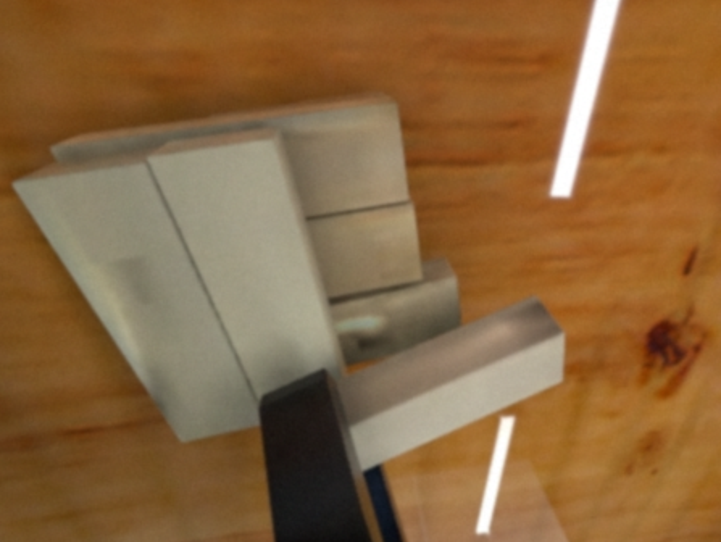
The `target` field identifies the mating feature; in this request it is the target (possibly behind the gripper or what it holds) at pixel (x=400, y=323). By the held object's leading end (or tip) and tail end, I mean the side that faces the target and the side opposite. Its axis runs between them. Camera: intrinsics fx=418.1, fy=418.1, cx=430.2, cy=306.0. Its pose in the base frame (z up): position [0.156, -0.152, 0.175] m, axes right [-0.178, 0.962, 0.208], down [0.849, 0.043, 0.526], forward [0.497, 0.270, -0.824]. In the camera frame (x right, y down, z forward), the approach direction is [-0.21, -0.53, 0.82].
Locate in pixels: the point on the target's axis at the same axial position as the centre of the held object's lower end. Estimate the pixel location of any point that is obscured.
(410, 363)
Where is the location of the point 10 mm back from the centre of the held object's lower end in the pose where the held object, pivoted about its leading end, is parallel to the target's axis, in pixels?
(423, 398)
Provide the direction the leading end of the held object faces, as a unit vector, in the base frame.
[-0.18, -0.17, -0.97]
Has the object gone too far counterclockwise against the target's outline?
Yes
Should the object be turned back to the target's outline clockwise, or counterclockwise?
clockwise
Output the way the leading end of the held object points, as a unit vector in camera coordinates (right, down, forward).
[-0.34, -0.67, 0.66]
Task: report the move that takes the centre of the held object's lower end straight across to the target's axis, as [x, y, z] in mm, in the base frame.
[-3.5, -2.1, 0.0]
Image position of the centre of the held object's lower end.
(416, 373)
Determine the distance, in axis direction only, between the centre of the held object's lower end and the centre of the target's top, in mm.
19.3 mm
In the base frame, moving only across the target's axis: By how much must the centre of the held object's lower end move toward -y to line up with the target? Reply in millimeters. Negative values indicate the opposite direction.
+2.1
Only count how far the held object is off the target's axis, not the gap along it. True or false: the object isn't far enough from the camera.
False
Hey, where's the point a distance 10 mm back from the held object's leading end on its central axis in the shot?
(428, 402)
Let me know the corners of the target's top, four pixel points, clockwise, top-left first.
(326, 305), (458, 275), (465, 339), (347, 368)
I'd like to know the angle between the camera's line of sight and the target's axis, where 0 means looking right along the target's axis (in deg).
35°
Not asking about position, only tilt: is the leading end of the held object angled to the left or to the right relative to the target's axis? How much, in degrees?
Left, 6°
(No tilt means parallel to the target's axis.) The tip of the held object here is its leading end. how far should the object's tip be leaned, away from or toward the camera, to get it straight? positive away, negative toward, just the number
+13°
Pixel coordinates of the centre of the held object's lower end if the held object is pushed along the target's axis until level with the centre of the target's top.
(405, 333)
